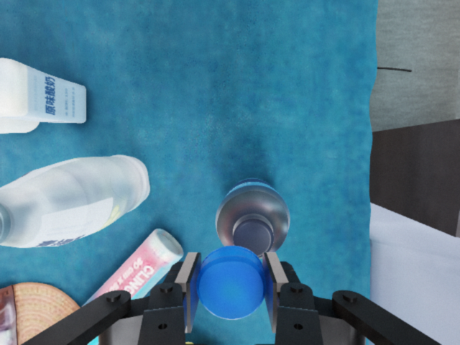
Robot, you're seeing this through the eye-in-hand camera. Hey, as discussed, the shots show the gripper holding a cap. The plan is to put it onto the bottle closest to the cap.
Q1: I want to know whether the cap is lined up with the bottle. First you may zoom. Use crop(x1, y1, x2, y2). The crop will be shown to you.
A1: crop(160, 200, 290, 330)
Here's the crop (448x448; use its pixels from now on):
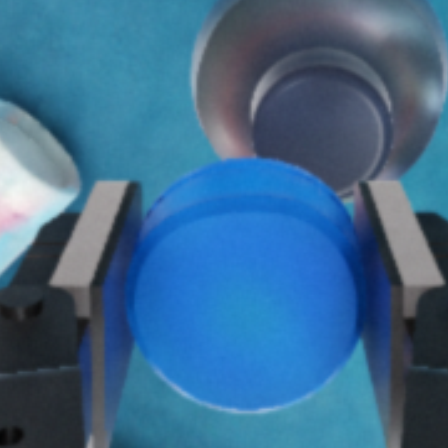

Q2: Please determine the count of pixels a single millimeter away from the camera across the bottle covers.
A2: 5.0

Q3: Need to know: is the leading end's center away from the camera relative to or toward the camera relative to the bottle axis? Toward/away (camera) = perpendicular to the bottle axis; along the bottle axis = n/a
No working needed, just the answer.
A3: away

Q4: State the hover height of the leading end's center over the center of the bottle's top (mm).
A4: 39

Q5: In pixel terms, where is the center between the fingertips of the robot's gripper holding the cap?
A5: (247, 256)

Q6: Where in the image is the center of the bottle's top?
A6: (322, 137)

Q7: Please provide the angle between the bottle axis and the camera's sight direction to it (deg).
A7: 18

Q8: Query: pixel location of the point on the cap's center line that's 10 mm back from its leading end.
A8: (248, 290)

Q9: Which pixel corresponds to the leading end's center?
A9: (247, 258)

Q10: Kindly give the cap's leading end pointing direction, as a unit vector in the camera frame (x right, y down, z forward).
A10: [0.00, -0.09, 1.00]
